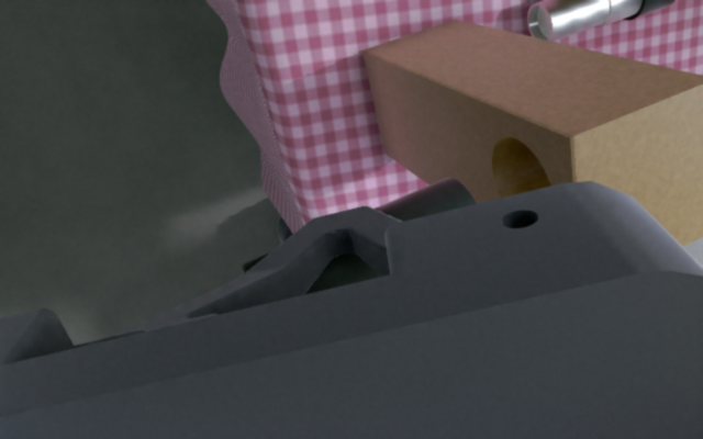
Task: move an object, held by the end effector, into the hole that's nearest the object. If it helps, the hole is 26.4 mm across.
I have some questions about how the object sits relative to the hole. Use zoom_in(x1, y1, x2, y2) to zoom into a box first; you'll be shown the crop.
zoom_in(270, 10, 670, 410)
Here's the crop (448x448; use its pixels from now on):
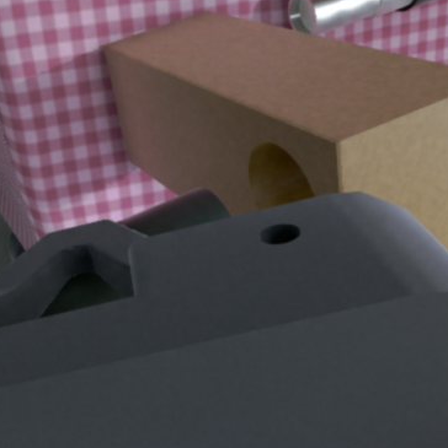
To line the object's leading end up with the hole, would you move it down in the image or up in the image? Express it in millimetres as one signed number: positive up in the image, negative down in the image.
1.7
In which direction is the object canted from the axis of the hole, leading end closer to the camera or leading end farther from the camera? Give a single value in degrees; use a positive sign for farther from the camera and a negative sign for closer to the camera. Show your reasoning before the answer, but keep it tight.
Leading end at (216, 233)
30 mm back along its center line: (91, 288)
If it were straight, that would be at (90, 285)
The difference has a component of 0.1 px closer to the camera
At about 0.98 px/mm, that's 0.1 / 0.98 = 0.1 mm
Its rear end leans asin(0.1 / 30) = 0° that way
=> 0
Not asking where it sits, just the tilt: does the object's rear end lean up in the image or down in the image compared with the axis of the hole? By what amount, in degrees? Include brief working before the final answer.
Leading end at (216, 233)
30 mm back along its center line: (91, 288)
If it were straight, that would be at (90, 285)
The difference has a component of 2.8 px down in the image
At about 4.87 px/mm, that's 2.8 / 4.87 = 0.6 mm
Its rear end leans asin(0.6 / 30) = 1° that way, so its leading end points up in the image
=> Down, 1°
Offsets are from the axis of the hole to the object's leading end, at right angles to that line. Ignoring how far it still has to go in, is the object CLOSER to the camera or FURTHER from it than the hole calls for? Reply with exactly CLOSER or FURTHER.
CLOSER
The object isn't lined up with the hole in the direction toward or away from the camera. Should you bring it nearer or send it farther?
Farther
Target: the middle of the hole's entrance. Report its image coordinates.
(281, 197)
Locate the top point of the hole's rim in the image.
(258, 144)
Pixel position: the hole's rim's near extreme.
(310, 185)
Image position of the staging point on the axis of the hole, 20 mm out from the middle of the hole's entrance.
(204, 229)
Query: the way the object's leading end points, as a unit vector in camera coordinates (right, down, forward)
[0.90, -0.38, 0.23]
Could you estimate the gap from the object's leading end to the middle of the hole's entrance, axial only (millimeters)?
19.0 mm
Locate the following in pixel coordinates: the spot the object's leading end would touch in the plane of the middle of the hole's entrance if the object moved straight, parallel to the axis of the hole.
(291, 201)
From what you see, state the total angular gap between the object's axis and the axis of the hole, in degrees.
1°
